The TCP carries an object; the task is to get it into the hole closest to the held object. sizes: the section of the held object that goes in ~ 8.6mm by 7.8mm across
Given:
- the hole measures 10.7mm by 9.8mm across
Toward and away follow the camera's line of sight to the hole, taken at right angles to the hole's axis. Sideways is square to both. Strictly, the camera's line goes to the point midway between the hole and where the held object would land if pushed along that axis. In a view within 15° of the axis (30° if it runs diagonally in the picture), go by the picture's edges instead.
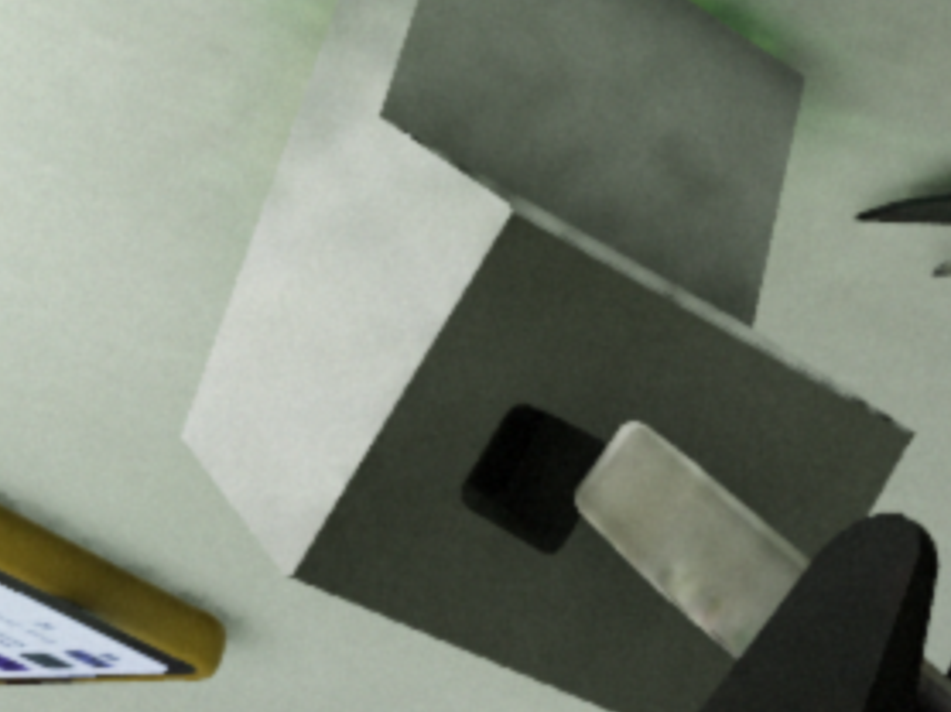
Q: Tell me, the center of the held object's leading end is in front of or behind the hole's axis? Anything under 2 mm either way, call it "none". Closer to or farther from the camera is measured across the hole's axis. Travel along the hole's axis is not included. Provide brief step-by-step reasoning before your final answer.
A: Leading end at (610, 465), hole at (536, 478)
Gap along the axis ≈ 14.8 mm
Pushed straight in, it lands at (531, 398)
Its miss has a component of 57.0 px toward the viewer
Scale that way ≈ 11.08 px/mm
Offset = 57.0 / 11.08 = 5.1 mm
=> in front
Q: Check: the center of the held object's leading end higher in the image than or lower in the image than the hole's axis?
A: higher
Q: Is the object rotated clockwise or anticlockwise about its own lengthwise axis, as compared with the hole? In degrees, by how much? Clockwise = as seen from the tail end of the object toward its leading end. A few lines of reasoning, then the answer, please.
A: Across its leading end, its midline runs from (578, 509) to (642, 422)
Matched to the hole, that would run from (583, 511) to (637, 419)
So it's rolled about 7° clockwise
=> clockwise, 7 deg
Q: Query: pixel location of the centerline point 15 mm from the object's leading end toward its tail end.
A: (701, 545)
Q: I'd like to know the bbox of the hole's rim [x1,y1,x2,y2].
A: [462, 404, 611, 553]
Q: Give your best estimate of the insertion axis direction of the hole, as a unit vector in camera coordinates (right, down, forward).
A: [-0.52, -0.17, 0.84]
